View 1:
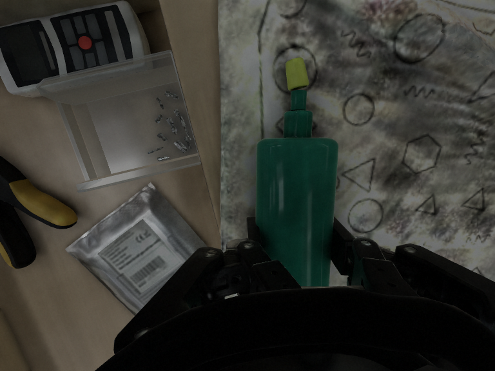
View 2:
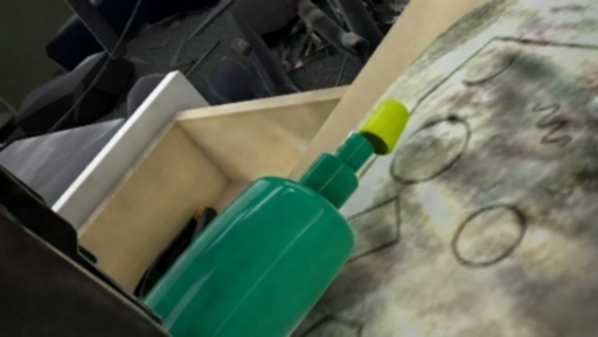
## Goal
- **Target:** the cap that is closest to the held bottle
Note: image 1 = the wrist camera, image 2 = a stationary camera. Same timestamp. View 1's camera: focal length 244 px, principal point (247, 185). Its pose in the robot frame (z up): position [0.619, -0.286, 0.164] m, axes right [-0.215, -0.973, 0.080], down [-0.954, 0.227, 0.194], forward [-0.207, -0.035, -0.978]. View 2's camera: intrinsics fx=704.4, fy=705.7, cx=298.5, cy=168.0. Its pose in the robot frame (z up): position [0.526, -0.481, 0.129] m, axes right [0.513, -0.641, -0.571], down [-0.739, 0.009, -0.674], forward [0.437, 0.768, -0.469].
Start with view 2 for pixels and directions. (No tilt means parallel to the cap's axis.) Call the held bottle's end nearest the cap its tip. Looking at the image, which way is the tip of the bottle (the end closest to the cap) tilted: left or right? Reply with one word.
right

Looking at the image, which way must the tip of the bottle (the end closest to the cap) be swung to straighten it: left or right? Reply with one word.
left

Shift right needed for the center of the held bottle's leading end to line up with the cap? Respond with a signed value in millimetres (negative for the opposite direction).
+2.8

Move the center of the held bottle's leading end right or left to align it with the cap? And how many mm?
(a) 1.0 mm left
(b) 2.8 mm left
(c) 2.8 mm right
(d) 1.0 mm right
c

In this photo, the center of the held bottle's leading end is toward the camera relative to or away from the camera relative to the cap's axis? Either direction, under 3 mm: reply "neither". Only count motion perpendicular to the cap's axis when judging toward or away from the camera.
neither

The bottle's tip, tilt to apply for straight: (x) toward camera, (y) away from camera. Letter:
y

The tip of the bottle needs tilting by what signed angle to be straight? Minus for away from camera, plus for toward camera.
-9.8°

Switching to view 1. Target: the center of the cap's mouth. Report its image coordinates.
(298, 87)

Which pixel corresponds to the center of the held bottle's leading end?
(298, 91)

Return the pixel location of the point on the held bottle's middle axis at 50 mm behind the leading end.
(295, 180)

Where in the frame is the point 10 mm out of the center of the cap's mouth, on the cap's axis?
(301, 106)

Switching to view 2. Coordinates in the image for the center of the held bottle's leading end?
(363, 142)

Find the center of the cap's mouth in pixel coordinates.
(373, 143)

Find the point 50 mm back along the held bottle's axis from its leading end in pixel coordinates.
(253, 269)

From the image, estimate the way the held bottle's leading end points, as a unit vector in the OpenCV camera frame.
[0.64, -0.72, 0.27]

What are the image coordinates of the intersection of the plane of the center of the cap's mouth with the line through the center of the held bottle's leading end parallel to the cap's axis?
(366, 137)

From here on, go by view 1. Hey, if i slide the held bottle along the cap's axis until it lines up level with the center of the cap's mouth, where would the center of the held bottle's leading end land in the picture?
(298, 87)
